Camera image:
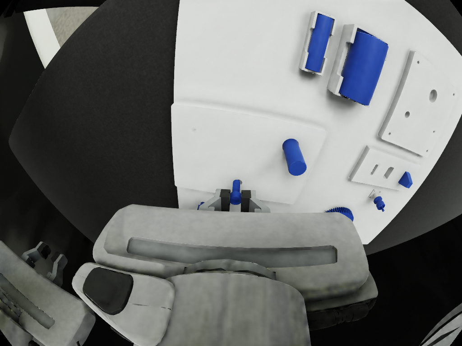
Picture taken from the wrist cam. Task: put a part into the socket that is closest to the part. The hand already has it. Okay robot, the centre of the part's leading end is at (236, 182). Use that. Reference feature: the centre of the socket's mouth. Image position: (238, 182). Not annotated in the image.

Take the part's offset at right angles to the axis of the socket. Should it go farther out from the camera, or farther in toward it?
Farther out from the camera, 2.7 mm.
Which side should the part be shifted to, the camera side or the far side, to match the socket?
The far side, 2.7 mm.
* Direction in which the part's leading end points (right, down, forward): [0.06, -0.63, 0.78]
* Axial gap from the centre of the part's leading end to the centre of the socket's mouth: 2.8 mm
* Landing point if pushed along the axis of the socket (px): (236, 180)
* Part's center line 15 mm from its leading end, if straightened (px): (235, 191)
